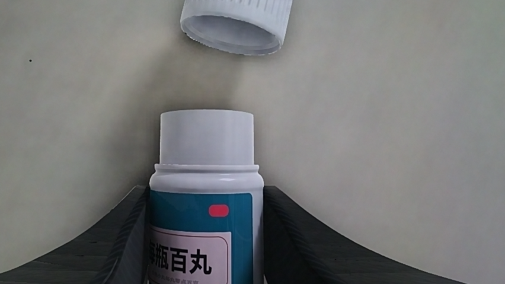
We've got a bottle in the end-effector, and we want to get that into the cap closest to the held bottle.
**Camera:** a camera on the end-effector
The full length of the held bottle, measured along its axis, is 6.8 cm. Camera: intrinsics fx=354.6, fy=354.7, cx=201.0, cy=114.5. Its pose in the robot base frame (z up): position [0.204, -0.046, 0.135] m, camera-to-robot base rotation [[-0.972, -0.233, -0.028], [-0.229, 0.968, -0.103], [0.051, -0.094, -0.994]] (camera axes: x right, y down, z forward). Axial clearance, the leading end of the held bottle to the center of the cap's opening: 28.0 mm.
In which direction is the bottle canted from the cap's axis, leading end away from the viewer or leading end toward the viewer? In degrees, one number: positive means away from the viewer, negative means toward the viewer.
1.2
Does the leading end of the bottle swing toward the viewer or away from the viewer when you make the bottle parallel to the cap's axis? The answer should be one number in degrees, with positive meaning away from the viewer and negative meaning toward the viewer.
-1.2
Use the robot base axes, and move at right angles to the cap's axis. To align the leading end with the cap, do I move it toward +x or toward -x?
-x
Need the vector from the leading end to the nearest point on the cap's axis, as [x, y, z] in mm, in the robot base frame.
[-1.5, 0.0, 0.0]
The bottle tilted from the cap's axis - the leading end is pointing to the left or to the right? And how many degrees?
Left, 12.7°
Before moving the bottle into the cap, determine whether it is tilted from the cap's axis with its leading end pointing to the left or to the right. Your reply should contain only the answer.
Left
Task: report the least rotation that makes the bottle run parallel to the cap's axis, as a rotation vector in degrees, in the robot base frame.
[-2, 0, -13]
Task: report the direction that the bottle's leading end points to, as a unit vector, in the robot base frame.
[0.22, -0.98, -0.03]
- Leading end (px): (206, 115)
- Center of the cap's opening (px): (230, 37)
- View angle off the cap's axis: 71.0°
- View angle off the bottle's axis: 82.9°
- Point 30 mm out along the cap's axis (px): (210, 122)
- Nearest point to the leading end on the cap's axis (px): (211, 117)
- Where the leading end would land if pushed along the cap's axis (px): (225, 36)
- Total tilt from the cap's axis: 12.8°
